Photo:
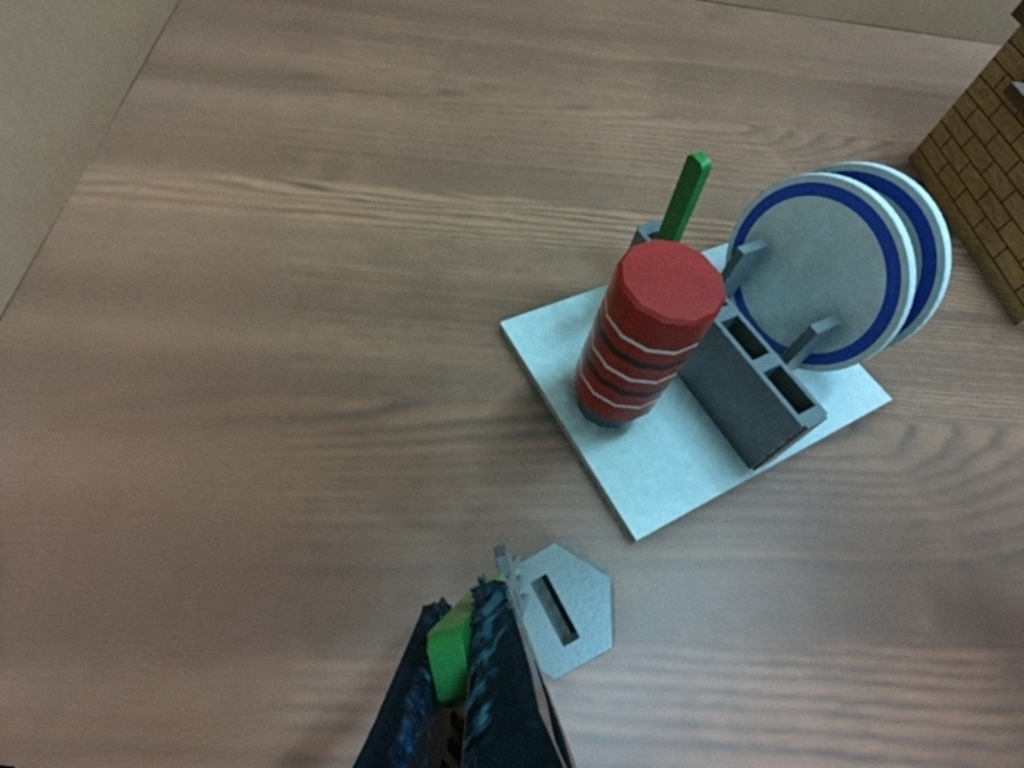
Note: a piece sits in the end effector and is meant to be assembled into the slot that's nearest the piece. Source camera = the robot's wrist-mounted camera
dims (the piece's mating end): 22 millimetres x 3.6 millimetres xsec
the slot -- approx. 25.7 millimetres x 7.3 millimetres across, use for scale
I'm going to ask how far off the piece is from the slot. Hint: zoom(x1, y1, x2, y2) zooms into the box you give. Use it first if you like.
zoom(410, 420, 690, 700)
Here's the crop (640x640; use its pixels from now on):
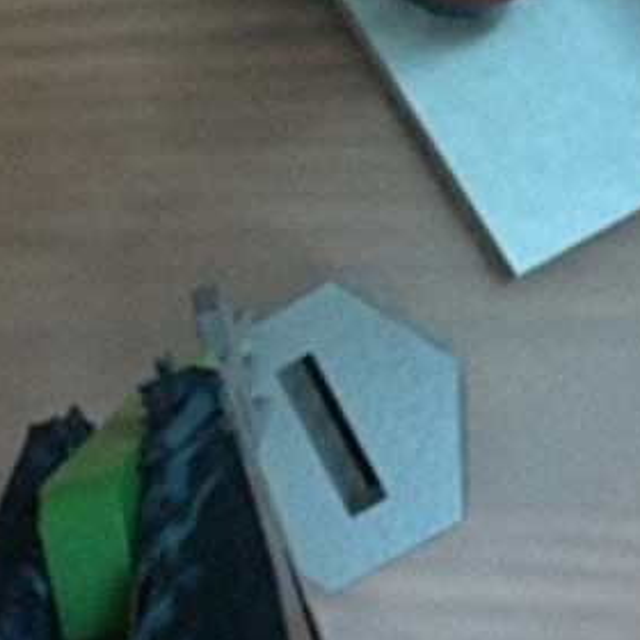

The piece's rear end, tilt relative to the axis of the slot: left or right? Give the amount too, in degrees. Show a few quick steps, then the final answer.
Leading end at [244, 339]
50 mm back along its center line: [205, 399]
If it were straight, that would be at [161, 366]
The difference has a component of 43.5 px right
At about 8.26 px/mm, that's 43.5 / 8.26 = 5.3 mm
Its rear end leans asin(5.3 / 50) = 6° that way, so its leading end points left
=> 6° right

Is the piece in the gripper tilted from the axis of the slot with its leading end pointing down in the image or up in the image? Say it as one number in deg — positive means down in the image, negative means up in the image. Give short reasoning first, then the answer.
Leading end at [244, 339]
50 mm back along its center line: [205, 399]
If it were straight, that would be at [161, 366]
The difference has a component of 32.6 px down in the image
At about 9.0 px/mm, that's 32.6 / 9.0 = 3.6 mm
Its rear end leans asin(3.6 / 50) = 4° that way, so its leading end points up in the image
=> -4

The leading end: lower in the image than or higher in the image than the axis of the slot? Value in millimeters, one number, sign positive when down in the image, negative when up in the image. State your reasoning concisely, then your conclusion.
Leading end at [244, 339], slot at [330, 433]
Gap along the axis ≈ 20.2 mm
Pushed straight in, it lands at [268, 331]
Its miss has a component of 100.6 px up in the image
Scale that way ≈ 6.32 px/mm
Offset = 100.6 / 6.32 = 15.9 mm
=> -15.9

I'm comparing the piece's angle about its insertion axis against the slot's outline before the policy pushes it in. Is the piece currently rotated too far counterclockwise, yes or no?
No.

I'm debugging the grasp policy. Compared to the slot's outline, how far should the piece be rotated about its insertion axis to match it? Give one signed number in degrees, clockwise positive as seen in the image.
-15°

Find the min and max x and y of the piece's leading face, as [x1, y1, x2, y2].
[217, 270, 272, 409]

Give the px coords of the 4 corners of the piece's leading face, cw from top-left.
[217, 276], [239, 270], [272, 403], [250, 409]

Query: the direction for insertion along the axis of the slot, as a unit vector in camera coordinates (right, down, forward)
[0.21, 0.25, 0.95]

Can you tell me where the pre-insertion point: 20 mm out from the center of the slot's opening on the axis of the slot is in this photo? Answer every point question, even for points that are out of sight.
[312, 451]

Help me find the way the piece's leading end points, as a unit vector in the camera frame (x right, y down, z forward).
[0.10, 0.18, 0.98]

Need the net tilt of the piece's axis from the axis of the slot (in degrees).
7
